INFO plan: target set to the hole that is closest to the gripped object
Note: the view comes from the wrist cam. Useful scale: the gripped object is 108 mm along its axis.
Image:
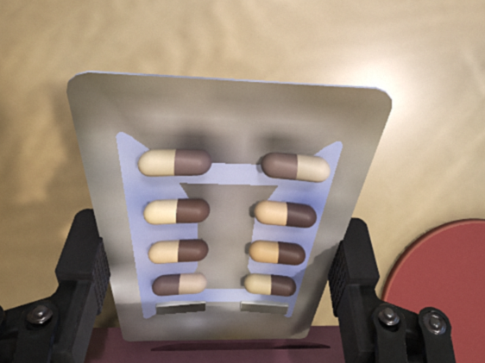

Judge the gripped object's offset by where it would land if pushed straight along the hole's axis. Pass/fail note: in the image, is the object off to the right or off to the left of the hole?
Off to the left
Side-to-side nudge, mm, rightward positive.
8.6 mm
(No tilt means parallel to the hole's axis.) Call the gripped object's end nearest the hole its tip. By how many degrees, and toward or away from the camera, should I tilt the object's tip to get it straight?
10 degrees, toward the camera.
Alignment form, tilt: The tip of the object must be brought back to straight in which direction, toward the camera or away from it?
The tip must be brought back 10° toward the camera.
